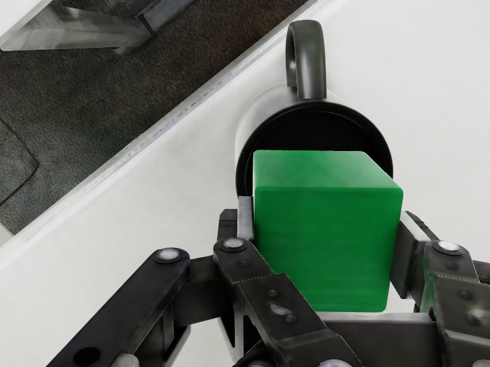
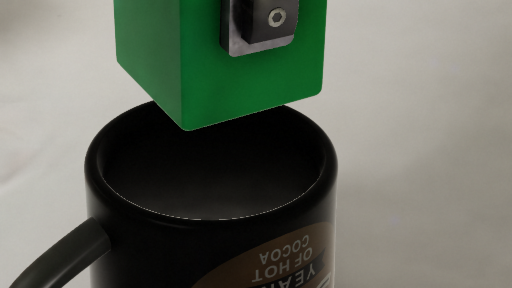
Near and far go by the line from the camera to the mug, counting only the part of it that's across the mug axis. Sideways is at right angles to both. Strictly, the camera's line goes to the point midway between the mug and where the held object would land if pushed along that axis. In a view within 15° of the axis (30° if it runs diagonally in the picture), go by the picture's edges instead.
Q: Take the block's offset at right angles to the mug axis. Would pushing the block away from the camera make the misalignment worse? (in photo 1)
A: No
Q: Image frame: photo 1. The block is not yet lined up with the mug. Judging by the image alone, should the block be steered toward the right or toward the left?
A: Toward the right
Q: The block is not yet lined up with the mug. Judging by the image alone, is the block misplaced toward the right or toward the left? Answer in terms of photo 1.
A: Toward the left
